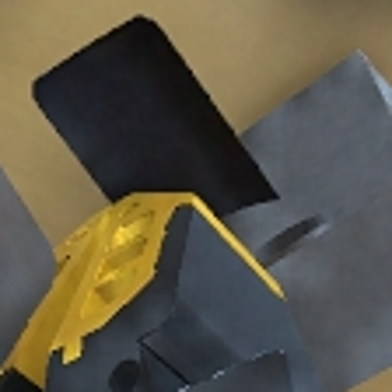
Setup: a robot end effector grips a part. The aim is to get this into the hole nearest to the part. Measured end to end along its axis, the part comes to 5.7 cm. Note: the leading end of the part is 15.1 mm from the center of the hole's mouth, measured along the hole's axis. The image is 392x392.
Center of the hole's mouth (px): (279, 242)
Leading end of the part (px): (216, 225)
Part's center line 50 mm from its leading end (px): (101, 69)
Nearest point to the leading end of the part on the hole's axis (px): (241, 201)
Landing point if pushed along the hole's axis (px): (254, 265)
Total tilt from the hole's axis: 7°
